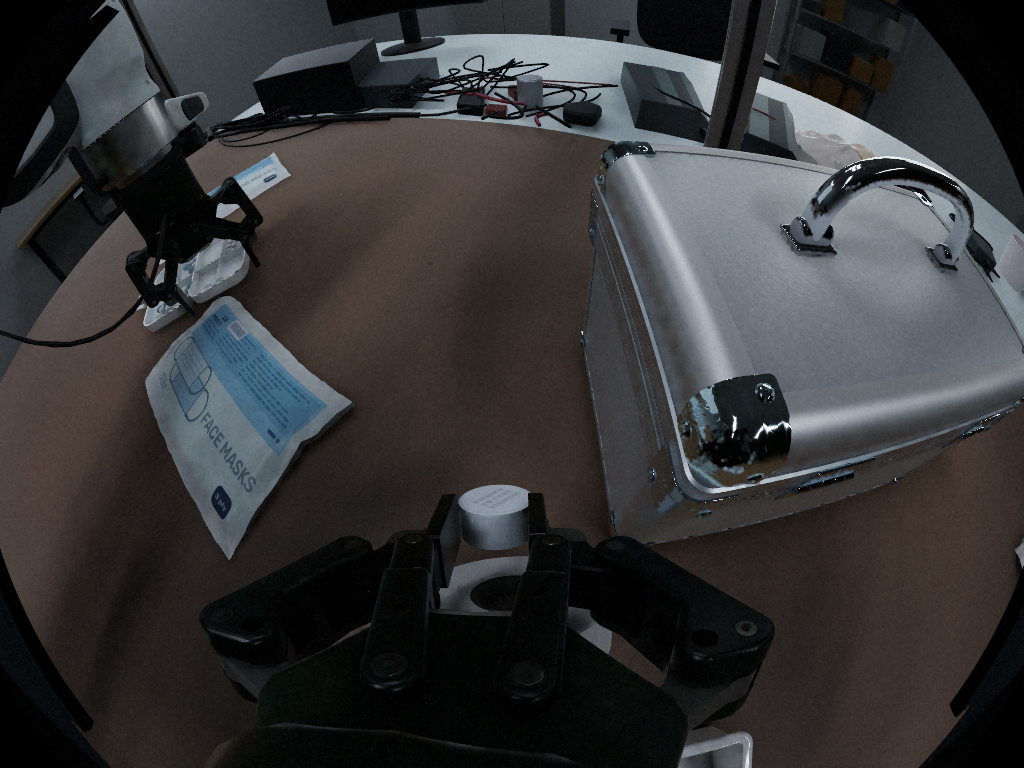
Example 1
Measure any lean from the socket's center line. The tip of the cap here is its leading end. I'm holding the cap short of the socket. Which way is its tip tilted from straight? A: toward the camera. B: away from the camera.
B

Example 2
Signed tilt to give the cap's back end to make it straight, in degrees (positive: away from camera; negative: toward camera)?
+9°

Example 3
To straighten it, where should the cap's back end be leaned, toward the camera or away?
It should be leaned away from the camera.

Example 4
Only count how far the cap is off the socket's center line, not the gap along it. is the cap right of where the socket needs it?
no

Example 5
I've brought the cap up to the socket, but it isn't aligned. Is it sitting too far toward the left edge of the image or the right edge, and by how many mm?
The left edge, 4.3 mm
